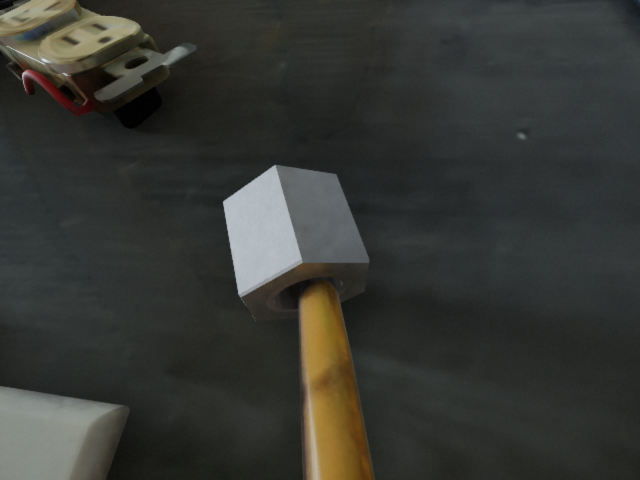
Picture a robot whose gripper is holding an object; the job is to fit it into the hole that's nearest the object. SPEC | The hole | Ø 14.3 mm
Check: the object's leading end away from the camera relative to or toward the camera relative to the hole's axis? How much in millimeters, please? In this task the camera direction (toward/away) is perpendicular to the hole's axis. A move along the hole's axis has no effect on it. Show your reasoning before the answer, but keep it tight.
Leading end at (317, 290), hole at (308, 294)
Gap along the axis ≈ 1.3 mm
Pushed straight in, it lands at (316, 284)
Its miss has a component of 7.1 px toward the camera
Scale that way ≈ 1.94 px/mm
Offset = 7.1 / 1.94 = 3.7 mm
Answer: Toward, 3.7 mm
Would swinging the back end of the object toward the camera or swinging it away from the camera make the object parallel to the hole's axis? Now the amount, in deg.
Away, 18°
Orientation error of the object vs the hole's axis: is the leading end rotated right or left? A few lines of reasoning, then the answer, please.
Leading end at (317, 290)
20 mm back along its center line: (329, 392)
If it were straight, that would be at (349, 399)
The difference has a component of 17.4 px left
At about 6.35 px/mm, that's 17.4 / 6.35 = 2.7 mm
Its back end leans asin(2.7 / 20) = 8° that way, so its leading end points right
Answer: Right
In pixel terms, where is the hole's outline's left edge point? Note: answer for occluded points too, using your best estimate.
(274, 304)
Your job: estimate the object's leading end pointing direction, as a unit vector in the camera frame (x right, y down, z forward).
[-0.09, -0.66, 0.74]
